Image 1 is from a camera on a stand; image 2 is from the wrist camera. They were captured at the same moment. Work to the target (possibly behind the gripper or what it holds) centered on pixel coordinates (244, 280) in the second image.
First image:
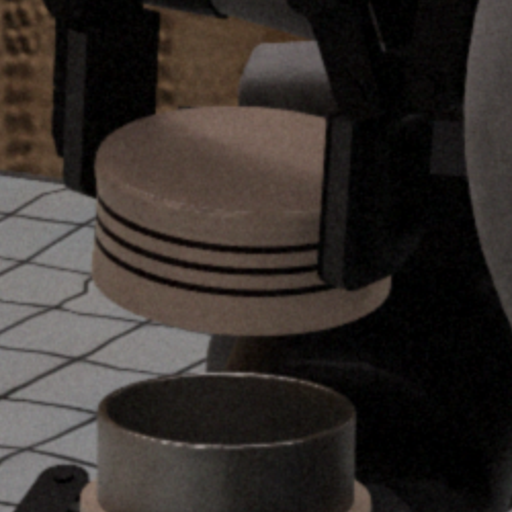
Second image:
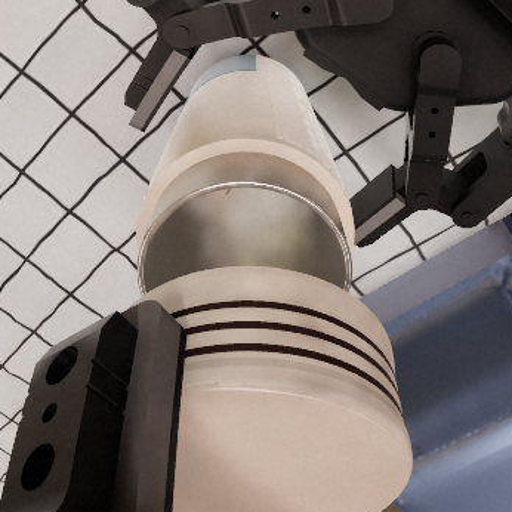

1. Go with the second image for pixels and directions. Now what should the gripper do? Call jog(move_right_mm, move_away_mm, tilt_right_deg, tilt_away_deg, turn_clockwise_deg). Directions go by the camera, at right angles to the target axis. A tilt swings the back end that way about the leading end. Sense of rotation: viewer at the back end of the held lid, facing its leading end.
jog(-1.0, -5.6, 0, -7, 0)
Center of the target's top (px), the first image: (226, 407)
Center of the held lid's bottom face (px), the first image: (240, 276)
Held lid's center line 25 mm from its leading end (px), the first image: (246, 166)
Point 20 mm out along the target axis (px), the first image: (227, 317)
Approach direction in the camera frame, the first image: [0.00, 0.96, 0.28]
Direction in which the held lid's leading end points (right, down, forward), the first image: [-0.04, 0.92, 0.39]
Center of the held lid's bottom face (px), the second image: (248, 378)
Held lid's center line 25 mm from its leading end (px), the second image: (248, 480)
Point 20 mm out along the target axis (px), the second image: (244, 329)
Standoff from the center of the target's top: 30.3 mm
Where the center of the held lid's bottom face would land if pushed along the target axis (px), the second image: (248, 298)
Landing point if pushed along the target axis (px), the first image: (239, 414)
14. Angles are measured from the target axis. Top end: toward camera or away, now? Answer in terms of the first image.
toward
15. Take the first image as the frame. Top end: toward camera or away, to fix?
away
